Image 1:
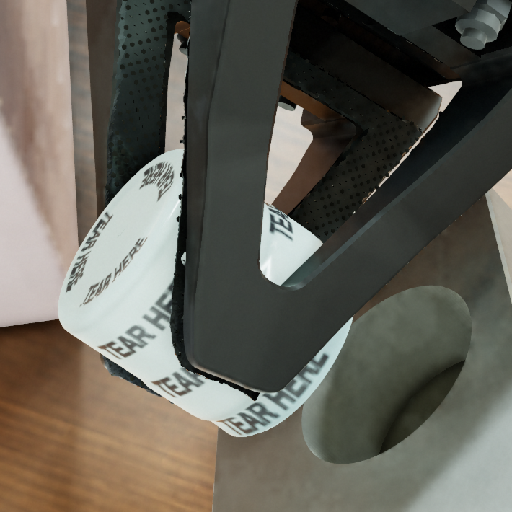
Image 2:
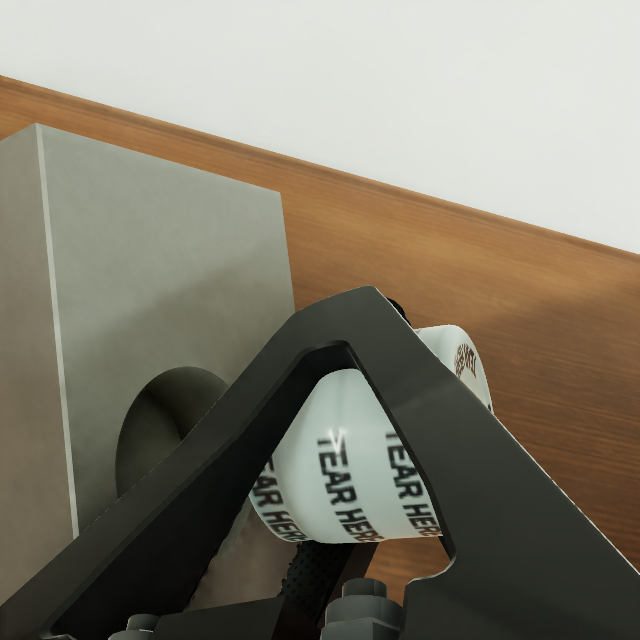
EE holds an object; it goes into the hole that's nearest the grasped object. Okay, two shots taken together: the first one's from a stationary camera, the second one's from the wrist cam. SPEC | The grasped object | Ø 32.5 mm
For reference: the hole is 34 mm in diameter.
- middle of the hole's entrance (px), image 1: [383, 370]
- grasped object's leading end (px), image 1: [289, 348]
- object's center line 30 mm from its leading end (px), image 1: [133, 243]
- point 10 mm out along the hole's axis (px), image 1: [344, 334]
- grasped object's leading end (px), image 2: [285, 443]
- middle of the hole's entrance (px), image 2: [194, 464]
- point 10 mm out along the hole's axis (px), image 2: [239, 462]
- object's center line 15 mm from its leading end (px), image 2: [367, 435]
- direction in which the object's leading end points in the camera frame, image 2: [-0.90, 0.16, 0.41]
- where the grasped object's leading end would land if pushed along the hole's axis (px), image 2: [221, 448]
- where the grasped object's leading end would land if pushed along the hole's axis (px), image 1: [348, 400]
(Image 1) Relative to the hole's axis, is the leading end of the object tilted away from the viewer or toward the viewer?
toward
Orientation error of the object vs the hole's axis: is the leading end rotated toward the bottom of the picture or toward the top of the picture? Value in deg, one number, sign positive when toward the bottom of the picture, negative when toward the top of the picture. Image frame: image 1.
-7
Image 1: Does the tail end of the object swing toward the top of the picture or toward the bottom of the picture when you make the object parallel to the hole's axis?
up
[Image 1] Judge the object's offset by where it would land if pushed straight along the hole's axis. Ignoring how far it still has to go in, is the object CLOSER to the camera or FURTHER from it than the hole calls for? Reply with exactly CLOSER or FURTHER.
FURTHER
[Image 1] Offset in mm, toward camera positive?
-1.9 mm
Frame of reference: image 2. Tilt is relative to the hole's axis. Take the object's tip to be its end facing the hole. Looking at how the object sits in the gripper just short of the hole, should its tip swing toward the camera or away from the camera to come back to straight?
Its tip should swing 8° away from the camera.
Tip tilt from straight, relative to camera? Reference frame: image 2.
8° toward the camera.
